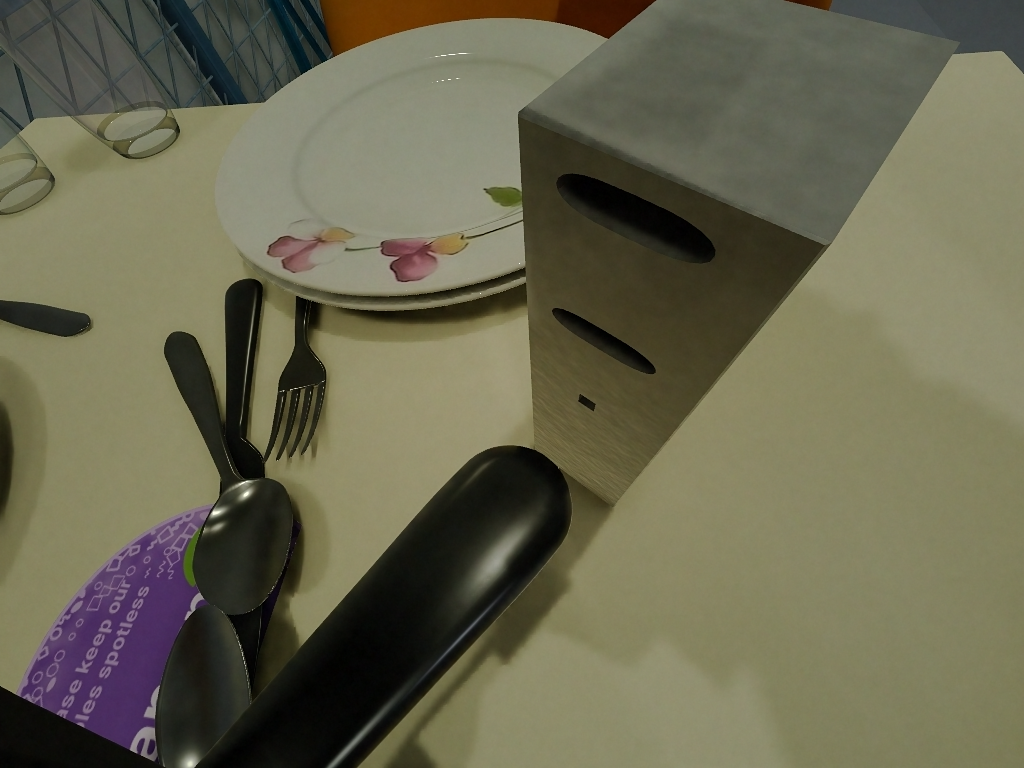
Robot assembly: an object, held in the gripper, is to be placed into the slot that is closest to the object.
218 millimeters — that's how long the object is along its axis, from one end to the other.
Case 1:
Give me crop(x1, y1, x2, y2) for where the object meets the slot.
crop(300, 150, 870, 720)
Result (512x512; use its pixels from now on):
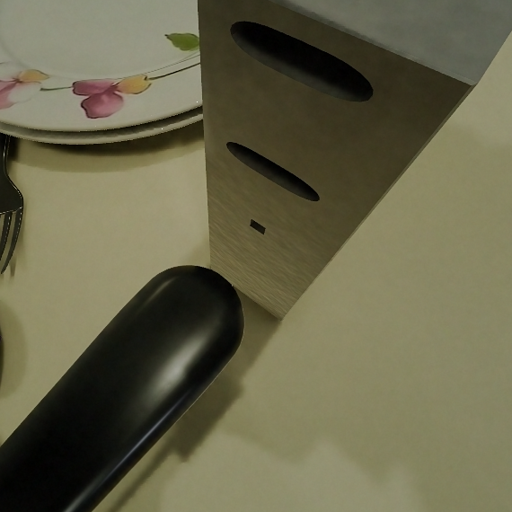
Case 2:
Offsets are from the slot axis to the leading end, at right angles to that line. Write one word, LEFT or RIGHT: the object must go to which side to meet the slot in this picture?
LEFT
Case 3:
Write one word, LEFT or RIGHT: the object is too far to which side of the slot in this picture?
RIGHT
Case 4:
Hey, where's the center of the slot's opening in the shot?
(270, 170)
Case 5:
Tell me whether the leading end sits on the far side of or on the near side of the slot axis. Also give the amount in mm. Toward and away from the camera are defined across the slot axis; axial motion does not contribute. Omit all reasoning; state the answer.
3 mm to the far side
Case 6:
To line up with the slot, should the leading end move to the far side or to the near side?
near side
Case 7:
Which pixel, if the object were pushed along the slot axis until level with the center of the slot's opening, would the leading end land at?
(288, 193)
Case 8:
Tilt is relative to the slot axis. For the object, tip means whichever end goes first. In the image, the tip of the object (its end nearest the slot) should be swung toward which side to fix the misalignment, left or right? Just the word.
left
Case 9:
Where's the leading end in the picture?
(223, 277)
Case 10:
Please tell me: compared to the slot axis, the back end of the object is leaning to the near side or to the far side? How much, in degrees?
6 deg to the near side
